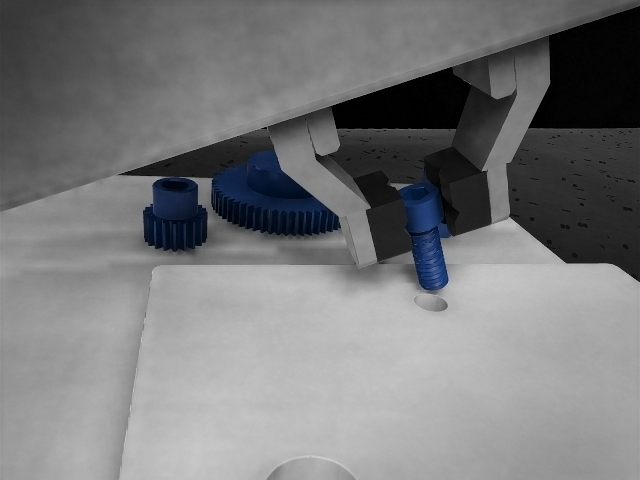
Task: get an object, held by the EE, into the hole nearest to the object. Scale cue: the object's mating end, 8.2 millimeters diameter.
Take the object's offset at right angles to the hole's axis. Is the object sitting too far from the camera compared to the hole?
Yes
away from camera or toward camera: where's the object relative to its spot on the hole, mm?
away from camera, 7.0 mm
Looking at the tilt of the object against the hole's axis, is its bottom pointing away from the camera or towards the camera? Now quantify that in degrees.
Away, 10°
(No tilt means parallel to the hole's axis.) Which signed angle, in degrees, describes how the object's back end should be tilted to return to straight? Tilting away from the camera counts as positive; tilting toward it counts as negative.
+10°
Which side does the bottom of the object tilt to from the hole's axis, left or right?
Right
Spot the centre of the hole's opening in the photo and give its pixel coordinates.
(431, 301)
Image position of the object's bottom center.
(434, 281)
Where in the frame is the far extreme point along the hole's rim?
(432, 294)
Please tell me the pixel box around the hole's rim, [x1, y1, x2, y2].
[414, 293, 447, 311]
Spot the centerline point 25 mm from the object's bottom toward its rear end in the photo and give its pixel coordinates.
(416, 205)
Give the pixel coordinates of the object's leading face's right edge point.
(448, 281)
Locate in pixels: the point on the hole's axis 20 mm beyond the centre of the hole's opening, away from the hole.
(445, 236)
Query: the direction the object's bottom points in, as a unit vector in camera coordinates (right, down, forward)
[0.28, 0.84, 0.47]
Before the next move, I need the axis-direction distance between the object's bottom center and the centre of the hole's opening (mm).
2.6 mm
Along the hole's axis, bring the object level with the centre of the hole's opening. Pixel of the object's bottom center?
(432, 289)
